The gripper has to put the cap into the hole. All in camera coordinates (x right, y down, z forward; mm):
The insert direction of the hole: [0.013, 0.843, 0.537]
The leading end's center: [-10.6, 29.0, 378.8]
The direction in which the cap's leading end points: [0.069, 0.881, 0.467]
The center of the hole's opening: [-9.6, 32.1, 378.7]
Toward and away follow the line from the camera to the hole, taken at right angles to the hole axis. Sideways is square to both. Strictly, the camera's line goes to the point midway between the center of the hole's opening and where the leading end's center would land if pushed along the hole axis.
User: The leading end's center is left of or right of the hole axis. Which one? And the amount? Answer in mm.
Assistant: Left, 1.0 mm

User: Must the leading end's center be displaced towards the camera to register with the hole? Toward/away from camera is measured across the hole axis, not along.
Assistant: Yes

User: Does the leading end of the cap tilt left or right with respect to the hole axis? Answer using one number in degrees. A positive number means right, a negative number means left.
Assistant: 3

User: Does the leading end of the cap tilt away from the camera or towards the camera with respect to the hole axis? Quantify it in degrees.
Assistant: Towards, 5 degrees
